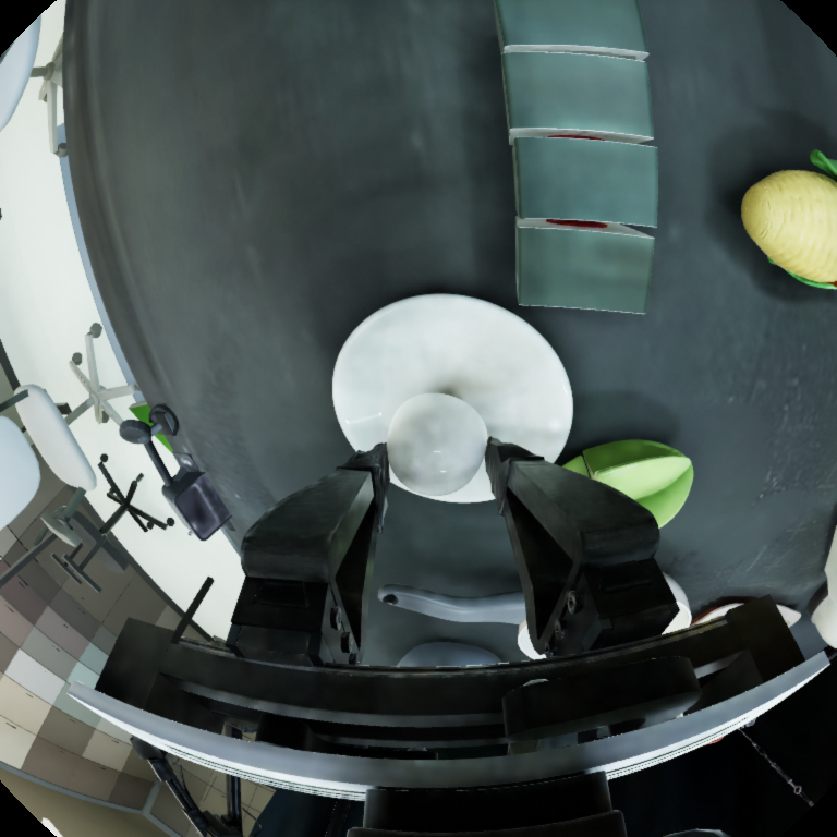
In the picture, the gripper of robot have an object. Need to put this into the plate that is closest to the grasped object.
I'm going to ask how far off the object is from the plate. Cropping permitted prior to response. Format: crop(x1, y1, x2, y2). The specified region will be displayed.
crop(260, 250, 650, 640)
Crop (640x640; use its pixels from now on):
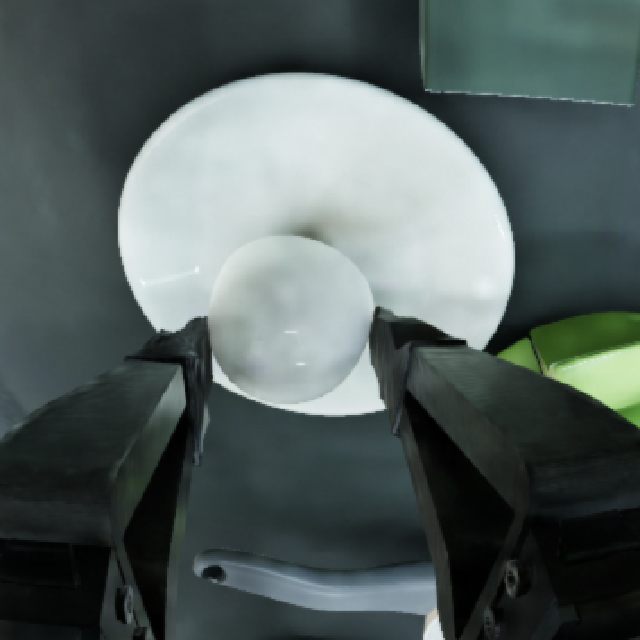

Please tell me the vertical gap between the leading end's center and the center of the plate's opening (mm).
7.5 mm

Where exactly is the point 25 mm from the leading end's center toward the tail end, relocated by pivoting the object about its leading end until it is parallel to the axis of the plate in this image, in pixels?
(273, 372)

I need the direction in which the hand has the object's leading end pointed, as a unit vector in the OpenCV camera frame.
[0.22, -0.56, 0.80]

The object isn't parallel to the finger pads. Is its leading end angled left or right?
Right

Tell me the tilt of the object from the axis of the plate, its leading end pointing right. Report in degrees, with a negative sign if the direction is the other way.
0

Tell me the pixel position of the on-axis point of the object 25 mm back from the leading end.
(272, 373)

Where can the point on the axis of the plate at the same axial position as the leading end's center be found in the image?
(300, 291)

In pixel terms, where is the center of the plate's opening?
(305, 273)

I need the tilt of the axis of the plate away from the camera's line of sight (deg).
35°

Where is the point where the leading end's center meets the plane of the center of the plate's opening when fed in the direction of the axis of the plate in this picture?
(299, 284)

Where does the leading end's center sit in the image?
(294, 302)

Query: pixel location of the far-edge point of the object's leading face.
(278, 357)

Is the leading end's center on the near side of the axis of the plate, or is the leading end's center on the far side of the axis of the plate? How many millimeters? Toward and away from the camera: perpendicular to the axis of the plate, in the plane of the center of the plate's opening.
Far side, 3.5 mm
